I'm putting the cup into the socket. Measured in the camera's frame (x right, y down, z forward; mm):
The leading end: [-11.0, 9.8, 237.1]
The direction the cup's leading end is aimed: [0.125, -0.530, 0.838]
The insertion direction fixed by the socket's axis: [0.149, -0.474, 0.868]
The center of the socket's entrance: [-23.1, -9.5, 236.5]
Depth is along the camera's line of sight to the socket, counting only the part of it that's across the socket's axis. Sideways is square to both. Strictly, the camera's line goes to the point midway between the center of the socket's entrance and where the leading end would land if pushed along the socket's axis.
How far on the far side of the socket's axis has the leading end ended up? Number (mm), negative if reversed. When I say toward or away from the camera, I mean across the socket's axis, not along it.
10.7
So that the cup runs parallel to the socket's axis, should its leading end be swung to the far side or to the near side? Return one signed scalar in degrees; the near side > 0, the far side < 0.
-3
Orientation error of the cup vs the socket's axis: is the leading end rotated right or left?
Left
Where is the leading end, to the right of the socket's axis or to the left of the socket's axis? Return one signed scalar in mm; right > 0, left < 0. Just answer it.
18.9
